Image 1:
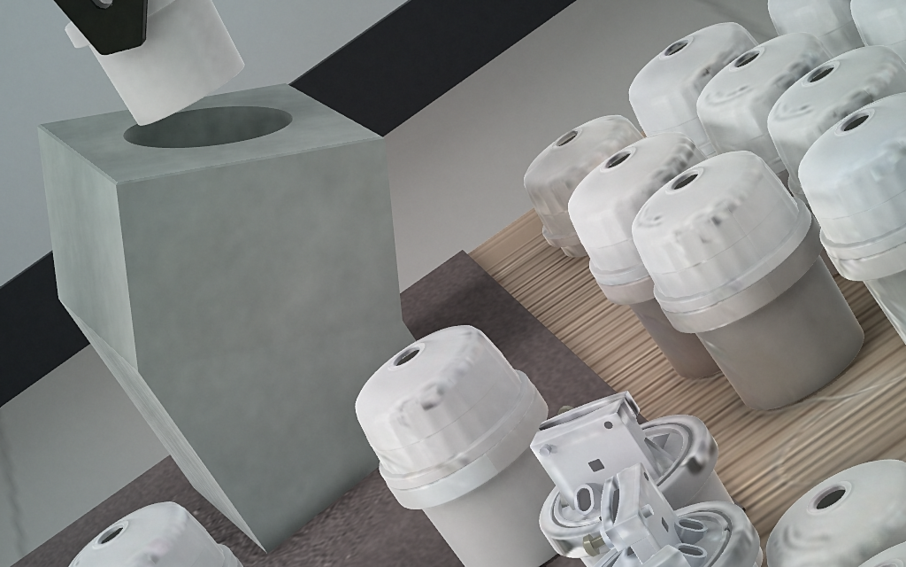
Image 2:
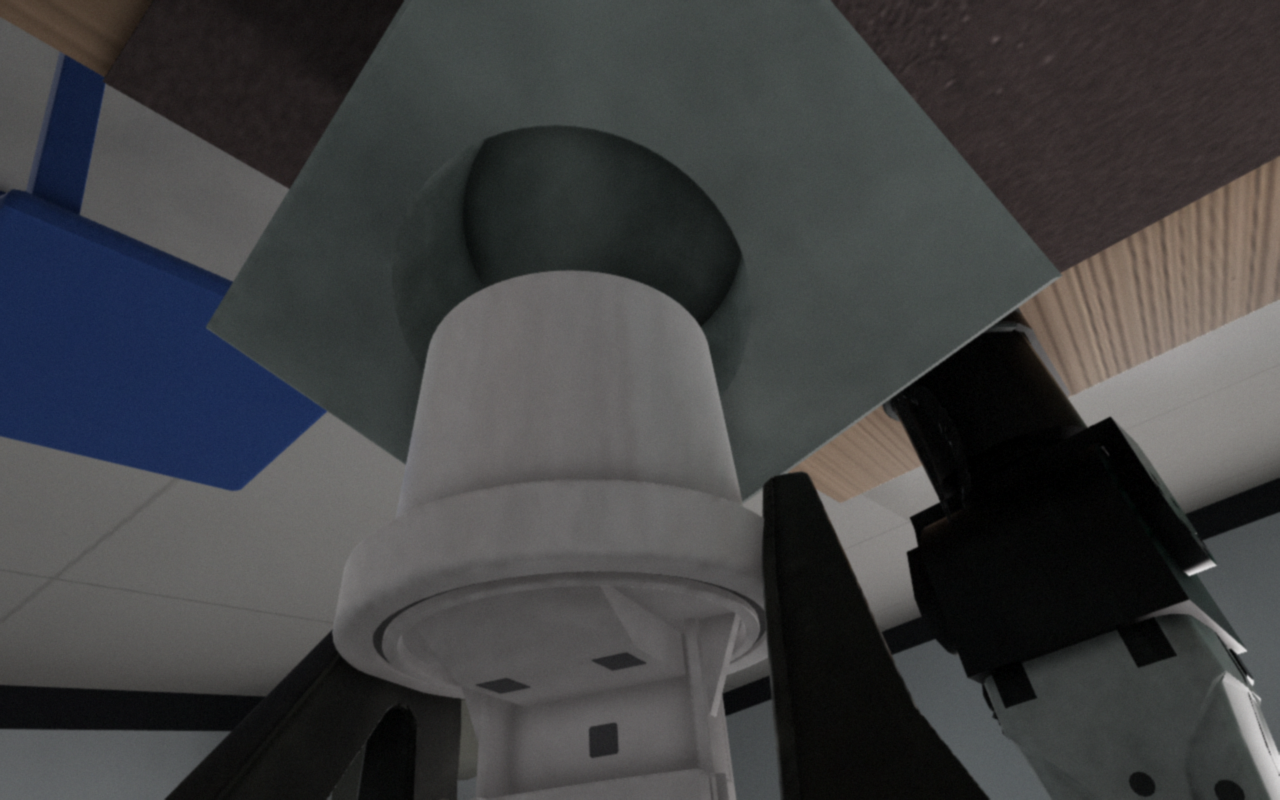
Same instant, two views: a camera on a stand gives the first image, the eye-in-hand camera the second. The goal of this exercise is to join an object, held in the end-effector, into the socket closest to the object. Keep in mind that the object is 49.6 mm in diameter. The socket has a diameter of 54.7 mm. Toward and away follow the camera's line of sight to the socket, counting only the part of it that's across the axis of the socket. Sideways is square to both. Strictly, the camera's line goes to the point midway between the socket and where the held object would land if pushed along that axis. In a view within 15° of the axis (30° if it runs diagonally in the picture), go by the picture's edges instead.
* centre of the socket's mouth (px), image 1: [208, 126]
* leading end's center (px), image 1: [191, 95]
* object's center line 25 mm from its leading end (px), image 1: [153, 27]
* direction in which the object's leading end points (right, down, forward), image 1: [0.48, 0.85, 0.22]
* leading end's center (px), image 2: [571, 371]
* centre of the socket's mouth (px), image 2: [569, 315]
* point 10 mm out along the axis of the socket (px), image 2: [556, 346]
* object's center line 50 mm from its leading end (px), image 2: [577, 764]
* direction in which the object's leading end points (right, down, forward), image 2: [-0.07, -0.81, 0.59]
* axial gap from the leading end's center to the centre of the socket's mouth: 10.9 mm
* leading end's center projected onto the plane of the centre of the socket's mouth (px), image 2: [583, 336]
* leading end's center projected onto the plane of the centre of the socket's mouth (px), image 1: [195, 127]
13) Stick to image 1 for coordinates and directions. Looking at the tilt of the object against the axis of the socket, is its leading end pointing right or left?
right
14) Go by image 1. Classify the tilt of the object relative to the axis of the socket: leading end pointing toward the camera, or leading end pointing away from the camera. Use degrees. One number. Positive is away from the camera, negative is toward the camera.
-4.1
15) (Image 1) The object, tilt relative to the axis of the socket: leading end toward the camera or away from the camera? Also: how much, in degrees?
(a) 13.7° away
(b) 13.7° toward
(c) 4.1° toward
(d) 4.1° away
c
